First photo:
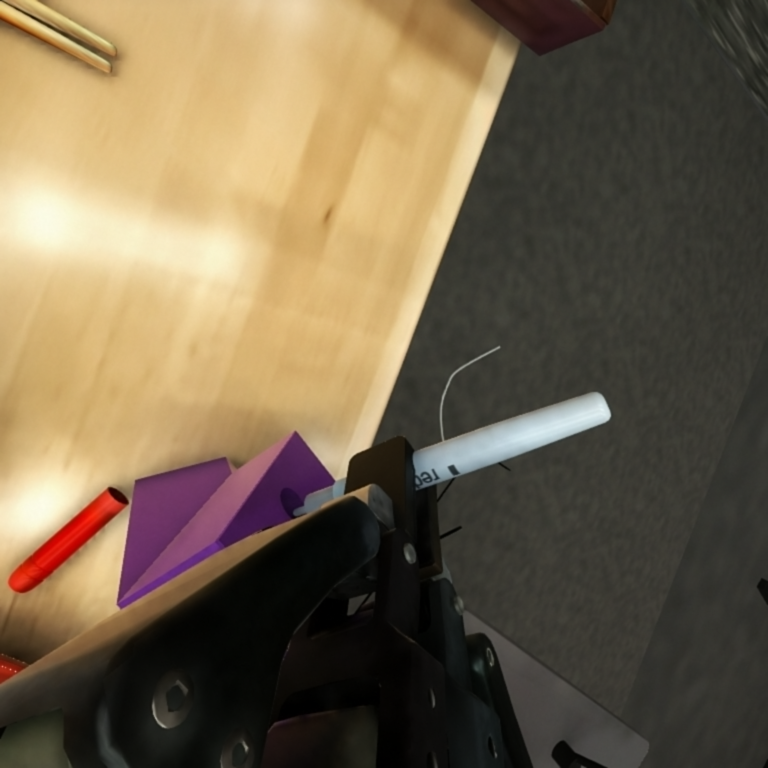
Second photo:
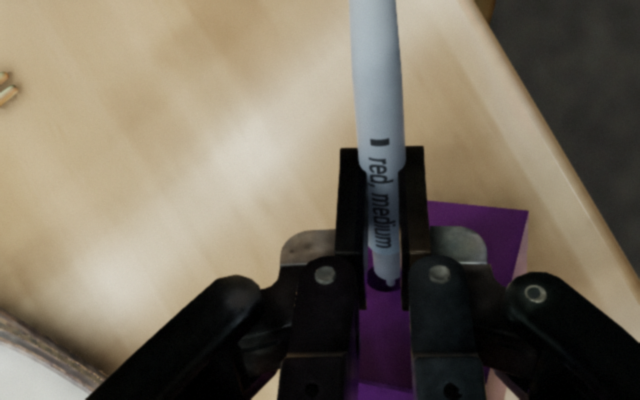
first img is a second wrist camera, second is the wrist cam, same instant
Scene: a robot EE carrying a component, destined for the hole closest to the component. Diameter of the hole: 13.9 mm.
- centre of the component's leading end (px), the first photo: (294, 513)
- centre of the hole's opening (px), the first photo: (293, 504)
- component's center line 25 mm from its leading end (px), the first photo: (349, 494)
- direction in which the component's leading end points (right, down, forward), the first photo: [-0.83, 0.38, 0.40]
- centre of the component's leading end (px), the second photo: (390, 284)
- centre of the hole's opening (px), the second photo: (388, 276)
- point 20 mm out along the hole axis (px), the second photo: (382, 223)
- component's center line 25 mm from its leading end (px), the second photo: (387, 232)
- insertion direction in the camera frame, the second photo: [0.13, 0.82, 0.56]
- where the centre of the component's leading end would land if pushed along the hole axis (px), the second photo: (390, 285)
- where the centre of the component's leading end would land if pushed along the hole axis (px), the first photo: (293, 513)

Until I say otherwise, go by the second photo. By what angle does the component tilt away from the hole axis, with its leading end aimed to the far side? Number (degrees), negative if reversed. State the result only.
+15

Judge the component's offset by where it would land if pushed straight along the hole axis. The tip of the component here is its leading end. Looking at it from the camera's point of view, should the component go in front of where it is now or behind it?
behind

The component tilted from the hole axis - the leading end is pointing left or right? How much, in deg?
1 deg left
